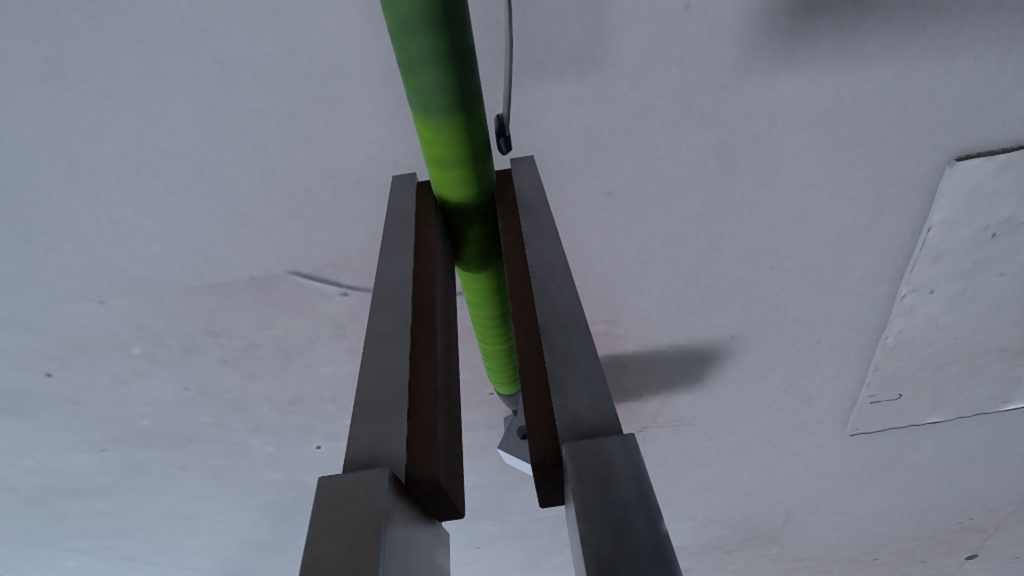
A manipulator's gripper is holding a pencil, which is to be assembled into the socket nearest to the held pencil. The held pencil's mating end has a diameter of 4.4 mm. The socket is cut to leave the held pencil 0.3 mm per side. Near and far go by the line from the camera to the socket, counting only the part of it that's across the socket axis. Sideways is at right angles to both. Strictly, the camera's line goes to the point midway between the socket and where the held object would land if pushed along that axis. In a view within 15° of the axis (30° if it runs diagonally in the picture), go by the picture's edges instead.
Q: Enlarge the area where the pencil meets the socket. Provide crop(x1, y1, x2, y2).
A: crop(450, 350, 570, 470)
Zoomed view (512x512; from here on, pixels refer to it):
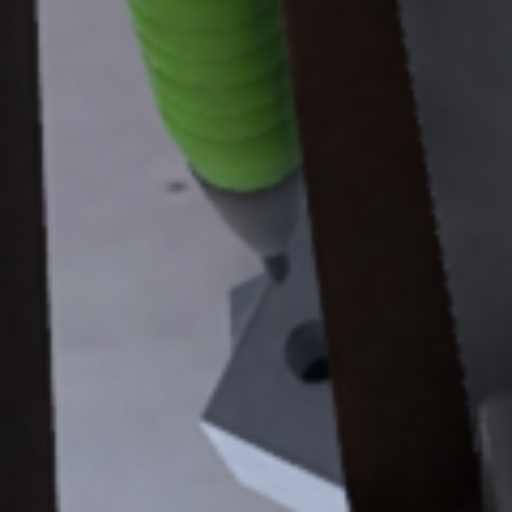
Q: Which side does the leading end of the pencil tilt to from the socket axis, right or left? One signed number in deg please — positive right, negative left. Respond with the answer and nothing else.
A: -5
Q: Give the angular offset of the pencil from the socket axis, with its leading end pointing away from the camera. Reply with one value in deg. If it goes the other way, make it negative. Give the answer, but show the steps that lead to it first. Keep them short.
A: Leading end at [280, 283]
30 mm back along its center line: [236, 71]
If it were straight, that would be at [208, 122]
The difference has a component of 36.2 px farther from the camera
At about 16.11 px/mm, that's 36.2 / 16.11 = 2.2 mm
Its back end leans asin(2.2 / 30) = 4° that way, so its leading end points closer to the camera
Answer: -4
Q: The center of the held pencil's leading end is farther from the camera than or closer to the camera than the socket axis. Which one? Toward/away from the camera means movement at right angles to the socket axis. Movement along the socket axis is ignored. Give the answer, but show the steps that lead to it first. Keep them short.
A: Leading end at [280, 283], socket at [314, 351]
Gap along the axis ≈ 25.4 mm
Pushed straight in, it lands at [323, 381]
Its miss has a component of 30.8 px closer to the camera
Scale that way ≈ 12.47 px/mm
Offset = 30.8 / 12.47 = 2.5 mm
Answer: Closer
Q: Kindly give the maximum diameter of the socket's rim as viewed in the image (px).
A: 64 px
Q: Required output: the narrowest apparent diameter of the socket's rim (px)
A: 62 px
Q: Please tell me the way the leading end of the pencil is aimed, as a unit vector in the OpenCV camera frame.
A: [0.09, 0.62, 0.78]
